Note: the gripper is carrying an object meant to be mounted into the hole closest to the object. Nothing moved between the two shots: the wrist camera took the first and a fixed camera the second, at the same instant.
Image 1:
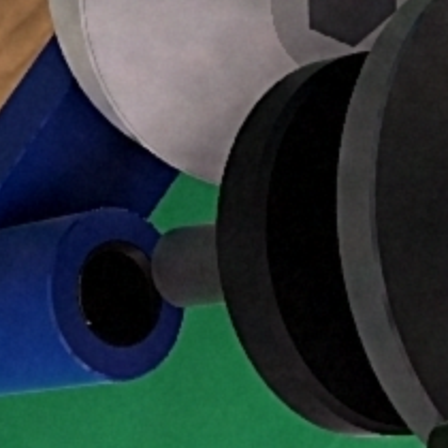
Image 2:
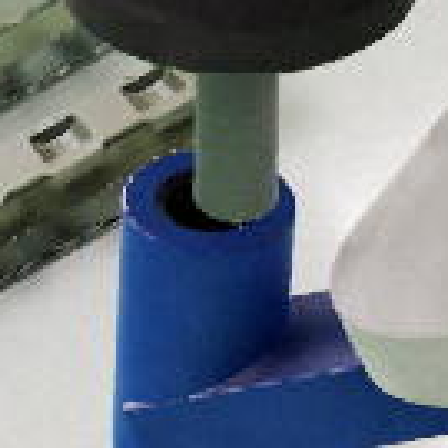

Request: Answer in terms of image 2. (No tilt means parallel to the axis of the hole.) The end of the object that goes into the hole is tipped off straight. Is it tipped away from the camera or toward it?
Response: toward
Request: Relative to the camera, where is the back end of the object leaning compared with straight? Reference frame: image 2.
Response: Away from the camera
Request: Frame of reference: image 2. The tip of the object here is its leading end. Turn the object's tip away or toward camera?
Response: away
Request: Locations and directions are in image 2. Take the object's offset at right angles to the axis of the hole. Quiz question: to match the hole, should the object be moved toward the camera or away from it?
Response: Away from it
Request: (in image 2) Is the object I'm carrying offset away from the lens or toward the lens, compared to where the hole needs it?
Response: It's offset toward the lens.
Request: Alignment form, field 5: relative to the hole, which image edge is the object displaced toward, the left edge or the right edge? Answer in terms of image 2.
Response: Right edge
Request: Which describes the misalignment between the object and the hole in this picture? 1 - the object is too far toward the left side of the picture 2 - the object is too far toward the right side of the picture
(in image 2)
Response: 2
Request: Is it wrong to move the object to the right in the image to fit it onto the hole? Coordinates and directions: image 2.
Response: Yes
